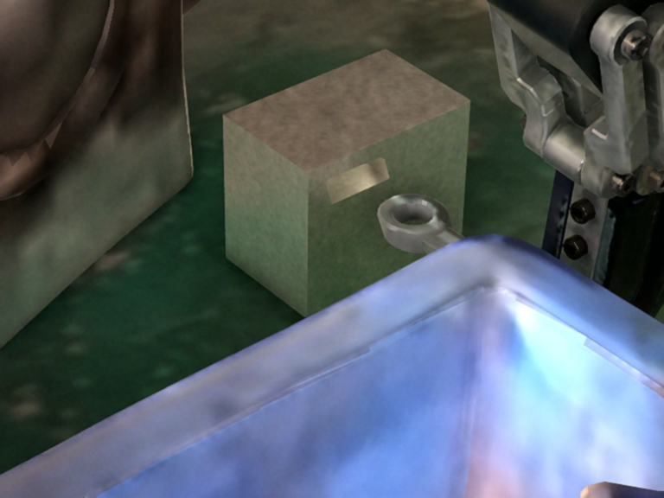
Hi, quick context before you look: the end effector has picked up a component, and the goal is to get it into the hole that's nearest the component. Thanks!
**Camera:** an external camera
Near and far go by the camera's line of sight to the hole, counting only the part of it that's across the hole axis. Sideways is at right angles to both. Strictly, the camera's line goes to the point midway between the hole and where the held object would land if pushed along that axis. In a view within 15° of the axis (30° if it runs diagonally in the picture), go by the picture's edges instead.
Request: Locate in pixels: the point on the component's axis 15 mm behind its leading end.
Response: [430, 231]
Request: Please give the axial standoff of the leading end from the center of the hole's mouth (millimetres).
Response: 9.2 mm
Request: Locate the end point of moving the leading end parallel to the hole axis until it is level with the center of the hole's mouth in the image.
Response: [367, 189]
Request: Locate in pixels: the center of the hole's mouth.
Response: [358, 179]
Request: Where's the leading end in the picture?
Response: [390, 205]
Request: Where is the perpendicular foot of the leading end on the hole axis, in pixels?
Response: [381, 194]
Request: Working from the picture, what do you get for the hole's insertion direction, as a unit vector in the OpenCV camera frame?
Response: [-0.63, -0.46, 0.62]
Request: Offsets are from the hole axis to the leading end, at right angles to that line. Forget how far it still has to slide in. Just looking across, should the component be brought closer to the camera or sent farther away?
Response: closer
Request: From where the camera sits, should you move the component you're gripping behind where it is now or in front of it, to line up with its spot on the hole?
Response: In front
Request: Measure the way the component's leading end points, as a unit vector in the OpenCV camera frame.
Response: [-0.65, -0.46, 0.60]
